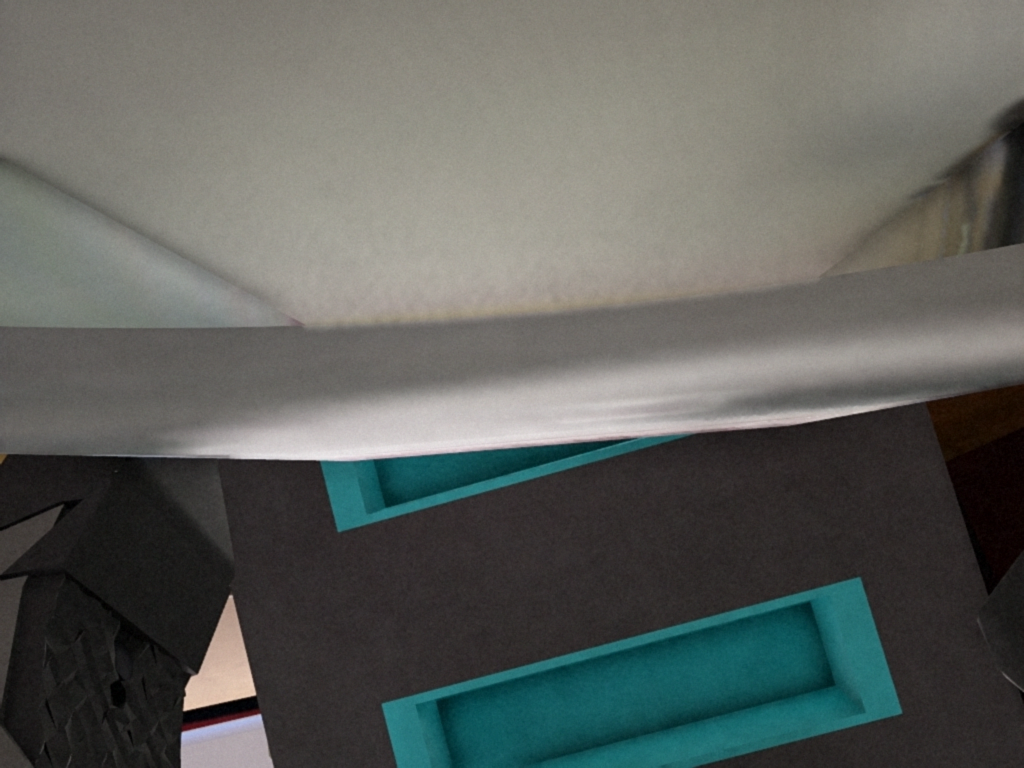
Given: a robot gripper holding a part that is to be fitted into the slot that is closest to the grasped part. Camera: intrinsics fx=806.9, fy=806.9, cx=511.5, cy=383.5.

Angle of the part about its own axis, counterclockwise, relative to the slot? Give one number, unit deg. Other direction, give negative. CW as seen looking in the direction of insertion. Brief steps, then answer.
Across its leading end, its midline runs from (347, 403) to (782, 366)
Matched to the slot, that would run from (353, 443) to (773, 326)
So it's rolled about 11° clockwise
Answer: -11
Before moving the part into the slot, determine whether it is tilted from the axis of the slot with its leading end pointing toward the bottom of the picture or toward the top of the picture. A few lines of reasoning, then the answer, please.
Leading end at (562, 385)
50 mm back along its center line: (571, 335)
If it were straight, that would be at (560, 349)
The difference has a component of 13.8 px toward the top of the picture
At about 9.81 px/mm, that's 13.8 / 9.81 = 1.4 mm
Its rear end leans asin(1.4 / 50) = 2° that way, so its leading end points toward the bottom of the picture
Answer: Down
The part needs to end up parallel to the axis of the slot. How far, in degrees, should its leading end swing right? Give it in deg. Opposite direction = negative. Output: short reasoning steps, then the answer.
Leading end at (562, 385)
50 mm back along its center line: (571, 335)
If it were straight, that would be at (560, 349)
The difference has a component of 11.5 px right
At about 9.9 px/mm, that's 11.5 / 9.9 = 1.2 mm
Its rear end leans asin(1.2 / 50) = 1° that way, so its leading end points left
Answer: 1
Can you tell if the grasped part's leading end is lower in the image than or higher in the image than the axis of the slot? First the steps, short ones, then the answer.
Leading end at (562, 385), slot at (551, 404)
Gap along the axis ≈ 7.7 mm
Pushed straight in, it lands at (563, 388)
Its miss has a component of 16.4 px toward the top of the picture
Scale that way ≈ 5.79 px/mm
Offset = 16.4 / 5.79 = 2.8 mm
Answer: Higher
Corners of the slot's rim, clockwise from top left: (338, 406), (737, 293), (771, 403), (366, 515)
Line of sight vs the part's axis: 6 degrees
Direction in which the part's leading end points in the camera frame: [0.04, 0.10, 0.99]
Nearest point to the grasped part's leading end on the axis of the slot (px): (550, 402)
